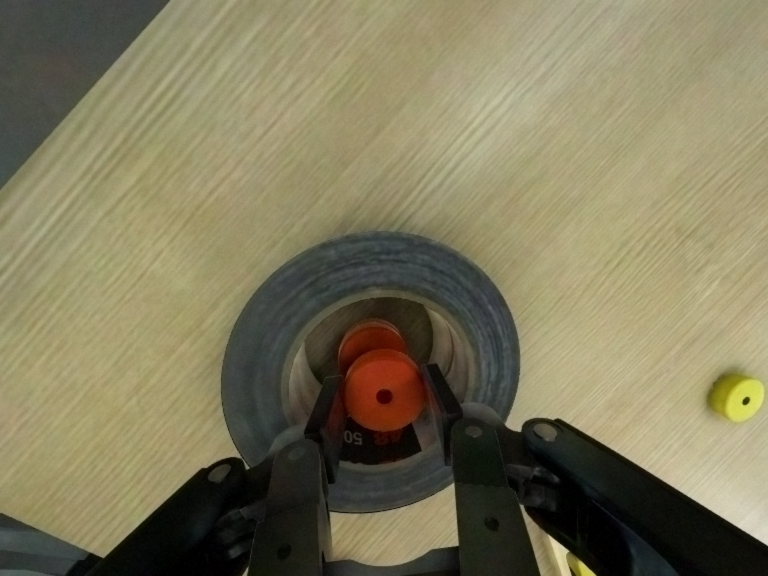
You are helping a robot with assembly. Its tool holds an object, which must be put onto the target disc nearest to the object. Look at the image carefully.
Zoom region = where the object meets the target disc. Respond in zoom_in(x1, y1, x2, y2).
zoom_in(300, 250, 470, 420)
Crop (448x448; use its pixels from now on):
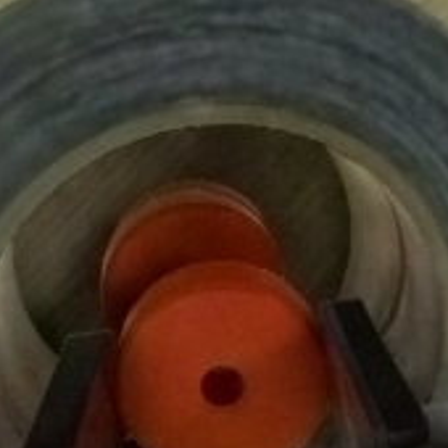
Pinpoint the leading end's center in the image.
[220, 352]
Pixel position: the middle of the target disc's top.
[195, 293]
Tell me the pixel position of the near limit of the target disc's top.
[171, 208]
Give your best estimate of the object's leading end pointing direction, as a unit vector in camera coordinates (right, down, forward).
[-0.02, -0.19, 0.98]
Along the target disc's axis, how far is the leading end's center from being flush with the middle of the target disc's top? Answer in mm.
12 mm
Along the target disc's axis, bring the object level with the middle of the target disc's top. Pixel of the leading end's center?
[211, 321]
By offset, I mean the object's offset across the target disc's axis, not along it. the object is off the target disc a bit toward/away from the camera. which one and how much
away, 7 mm
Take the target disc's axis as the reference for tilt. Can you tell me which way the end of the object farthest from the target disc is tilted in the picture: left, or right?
Left
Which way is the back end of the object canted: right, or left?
It's canted left.
